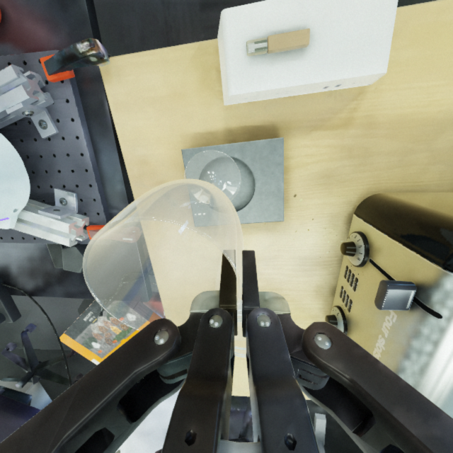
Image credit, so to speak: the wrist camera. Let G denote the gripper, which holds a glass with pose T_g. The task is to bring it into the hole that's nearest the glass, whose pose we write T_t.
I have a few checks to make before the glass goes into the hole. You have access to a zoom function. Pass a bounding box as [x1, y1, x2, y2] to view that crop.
[40, 90, 310, 360]
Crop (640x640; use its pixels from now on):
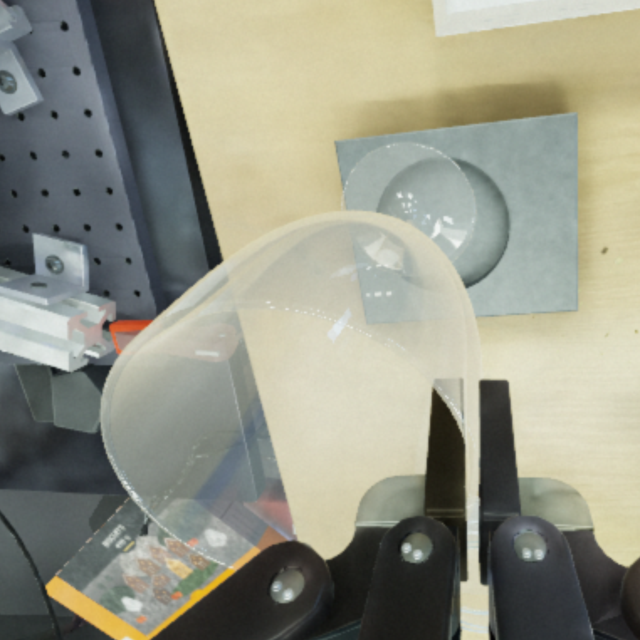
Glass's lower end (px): (408, 213)
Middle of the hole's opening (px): (441, 228)
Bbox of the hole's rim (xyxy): [375, 157, 509, 292]
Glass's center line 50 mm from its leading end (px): (396, 239)
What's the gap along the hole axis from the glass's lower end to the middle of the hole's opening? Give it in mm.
Can't tell exactly from nearly end-on: probably 0 to 15 mm. A side view would settle it.
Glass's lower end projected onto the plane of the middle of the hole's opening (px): (410, 211)
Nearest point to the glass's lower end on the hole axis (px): (440, 230)
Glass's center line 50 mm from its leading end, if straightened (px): (391, 228)
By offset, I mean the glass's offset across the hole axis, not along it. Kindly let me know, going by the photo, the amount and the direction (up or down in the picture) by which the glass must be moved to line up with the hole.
Down, 9.8 mm
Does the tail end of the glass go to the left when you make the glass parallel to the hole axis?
Yes
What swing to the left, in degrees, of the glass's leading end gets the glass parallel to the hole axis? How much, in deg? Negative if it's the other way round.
-2
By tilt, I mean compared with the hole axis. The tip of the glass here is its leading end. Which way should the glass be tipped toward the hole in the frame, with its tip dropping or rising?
dropping
